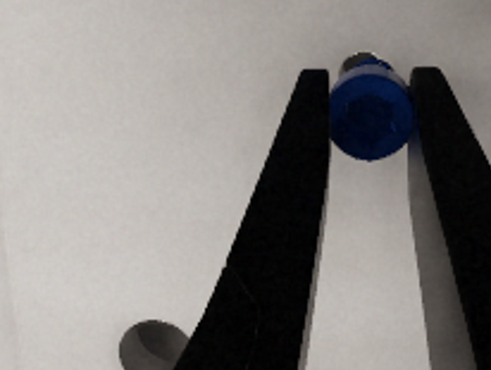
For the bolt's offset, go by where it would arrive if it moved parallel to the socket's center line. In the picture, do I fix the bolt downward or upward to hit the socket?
Fix it downward in the picture.
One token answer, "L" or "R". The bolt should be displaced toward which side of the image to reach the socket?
L
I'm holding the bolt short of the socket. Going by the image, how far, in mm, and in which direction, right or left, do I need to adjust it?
2 mm, left
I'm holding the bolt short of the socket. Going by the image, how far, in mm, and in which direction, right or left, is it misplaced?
2 mm, right
